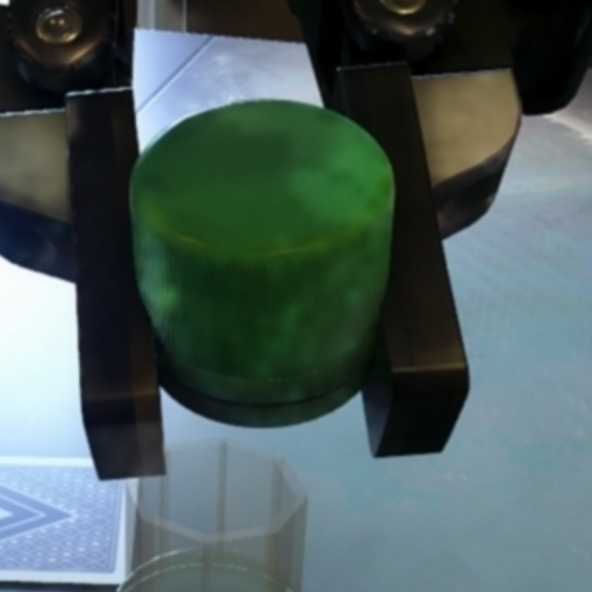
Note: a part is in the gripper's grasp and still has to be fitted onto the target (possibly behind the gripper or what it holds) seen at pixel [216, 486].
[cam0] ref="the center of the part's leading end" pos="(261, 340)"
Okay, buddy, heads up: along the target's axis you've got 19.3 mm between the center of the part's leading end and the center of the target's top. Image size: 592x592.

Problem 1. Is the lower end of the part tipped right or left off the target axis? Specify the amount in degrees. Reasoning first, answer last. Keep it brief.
Lower end at (261, 340)
20 mm back along its center line: (260, 193)
If it were straight, that would be at (269, 163)
The difference has a component of 8.3 px left
At about 10.32 px/mm, that's 8.3 / 10.32 = 0.8 mm
Its top leans asin(0.8 / 20) = 2° that way, so its lower end points right
Answer: 2° right

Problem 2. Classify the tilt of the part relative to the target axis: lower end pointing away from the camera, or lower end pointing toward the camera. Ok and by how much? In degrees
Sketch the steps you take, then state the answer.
If it were straight, the part would be seen about 61° from end-on
It's seen about 44° from end-on
Its top leans 61 - 44 = 17° toward the camera, so its lower end points away from the camera
Answer: 17° away
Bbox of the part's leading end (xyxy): [144, 261, 380, 429]
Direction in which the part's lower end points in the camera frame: [0.07, 0.73, 0.68]
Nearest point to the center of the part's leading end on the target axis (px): (220, 336)
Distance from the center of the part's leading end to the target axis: 4.3 mm
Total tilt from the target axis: 17°
